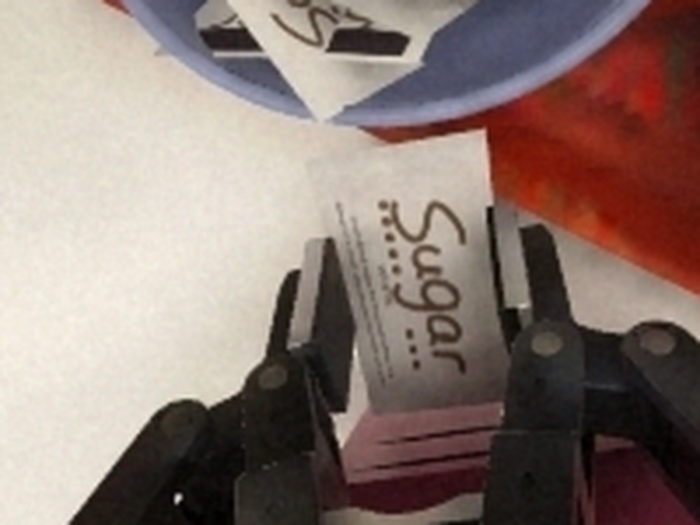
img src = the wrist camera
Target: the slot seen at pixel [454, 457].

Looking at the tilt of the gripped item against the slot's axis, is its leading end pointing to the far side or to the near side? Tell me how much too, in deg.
7 degrees to the far side
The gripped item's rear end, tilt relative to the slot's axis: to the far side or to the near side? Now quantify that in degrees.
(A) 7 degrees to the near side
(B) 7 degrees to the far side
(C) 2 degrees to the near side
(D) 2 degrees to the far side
A
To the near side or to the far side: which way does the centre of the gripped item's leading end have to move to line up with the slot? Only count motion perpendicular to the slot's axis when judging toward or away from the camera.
near side
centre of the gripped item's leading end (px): [441, 408]
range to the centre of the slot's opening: 16.3 cm
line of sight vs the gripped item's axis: 65 degrees
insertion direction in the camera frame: [0.20, 0.98, -0.01]
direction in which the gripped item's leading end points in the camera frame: [0.18, 0.98, 0.11]
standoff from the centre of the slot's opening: 3.0 mm
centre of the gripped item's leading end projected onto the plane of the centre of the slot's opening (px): [444, 421]
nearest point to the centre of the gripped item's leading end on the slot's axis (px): [451, 443]
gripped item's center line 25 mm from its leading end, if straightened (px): [420, 305]
